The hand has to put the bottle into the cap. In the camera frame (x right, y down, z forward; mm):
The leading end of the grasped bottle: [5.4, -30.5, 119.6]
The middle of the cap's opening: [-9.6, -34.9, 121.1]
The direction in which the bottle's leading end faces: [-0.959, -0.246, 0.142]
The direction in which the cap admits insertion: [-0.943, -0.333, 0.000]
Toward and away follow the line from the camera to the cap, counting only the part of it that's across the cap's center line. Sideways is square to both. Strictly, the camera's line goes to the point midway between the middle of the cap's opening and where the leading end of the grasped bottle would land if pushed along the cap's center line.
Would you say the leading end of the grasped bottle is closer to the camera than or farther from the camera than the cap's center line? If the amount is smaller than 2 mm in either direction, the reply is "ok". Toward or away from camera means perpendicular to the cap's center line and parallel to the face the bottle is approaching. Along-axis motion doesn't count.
ok

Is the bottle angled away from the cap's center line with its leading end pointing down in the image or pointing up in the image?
down

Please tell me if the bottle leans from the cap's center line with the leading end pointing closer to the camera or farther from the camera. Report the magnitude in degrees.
7° farther

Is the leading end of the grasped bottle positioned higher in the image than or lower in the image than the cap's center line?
higher
